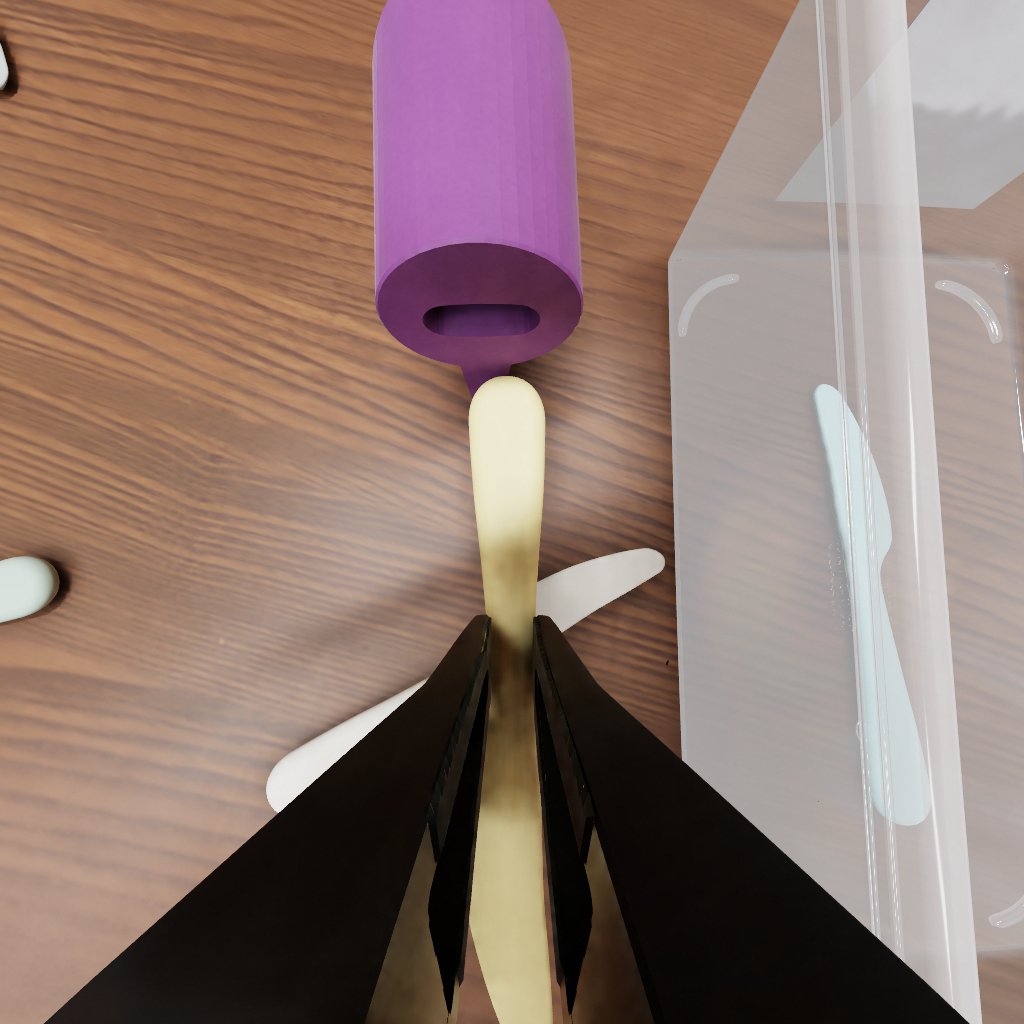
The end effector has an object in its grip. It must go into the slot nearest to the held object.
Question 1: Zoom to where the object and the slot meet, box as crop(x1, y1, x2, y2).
crop(290, 190, 730, 630)
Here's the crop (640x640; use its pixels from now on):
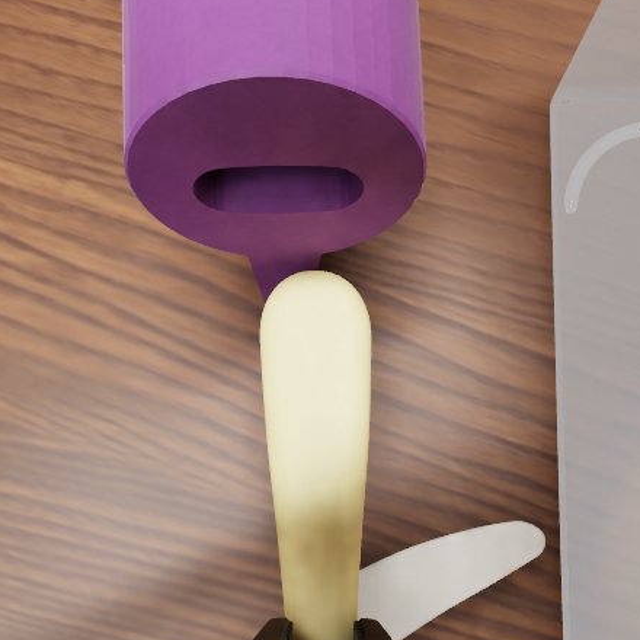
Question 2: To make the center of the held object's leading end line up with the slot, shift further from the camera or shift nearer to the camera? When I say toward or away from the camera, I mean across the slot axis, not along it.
nearer
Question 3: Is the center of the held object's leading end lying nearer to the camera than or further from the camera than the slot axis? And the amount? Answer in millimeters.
24.9 mm further
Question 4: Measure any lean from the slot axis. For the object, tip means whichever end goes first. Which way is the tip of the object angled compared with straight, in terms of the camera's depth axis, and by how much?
Away from the camera, 3°
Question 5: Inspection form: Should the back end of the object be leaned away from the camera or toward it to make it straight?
The back end should be leaned 3° away from the camera.
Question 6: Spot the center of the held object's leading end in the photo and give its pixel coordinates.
[313, 272]
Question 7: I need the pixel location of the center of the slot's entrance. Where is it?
[279, 191]
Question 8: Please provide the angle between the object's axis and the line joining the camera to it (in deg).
63
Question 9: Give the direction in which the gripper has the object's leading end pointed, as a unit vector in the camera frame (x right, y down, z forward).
[-0.03, -0.99, 0.12]
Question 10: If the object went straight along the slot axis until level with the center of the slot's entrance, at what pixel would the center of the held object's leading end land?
[313, 262]
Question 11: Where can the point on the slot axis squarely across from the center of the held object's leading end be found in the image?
[279, 204]
